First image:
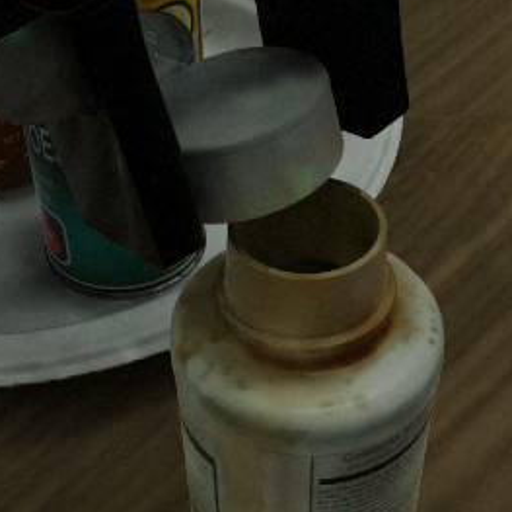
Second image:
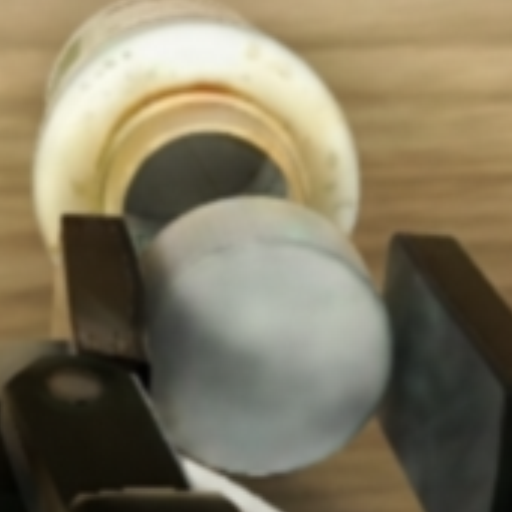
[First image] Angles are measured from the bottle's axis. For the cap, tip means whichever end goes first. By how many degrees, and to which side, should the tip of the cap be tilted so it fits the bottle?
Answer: 11° to the left
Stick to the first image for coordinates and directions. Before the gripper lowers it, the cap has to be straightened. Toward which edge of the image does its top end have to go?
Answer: Right
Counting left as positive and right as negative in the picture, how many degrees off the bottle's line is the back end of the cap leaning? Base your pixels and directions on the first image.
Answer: 11°
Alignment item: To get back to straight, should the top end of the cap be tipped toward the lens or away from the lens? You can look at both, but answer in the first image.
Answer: The top end should be tipped 4° toward the lens.
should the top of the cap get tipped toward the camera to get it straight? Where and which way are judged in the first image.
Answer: yes
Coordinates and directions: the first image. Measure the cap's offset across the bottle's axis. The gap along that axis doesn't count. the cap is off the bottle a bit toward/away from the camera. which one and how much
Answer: away, 3.8 mm
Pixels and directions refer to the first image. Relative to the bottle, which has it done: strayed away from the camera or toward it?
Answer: away
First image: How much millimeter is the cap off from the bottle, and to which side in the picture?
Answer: 8.7 mm to the left
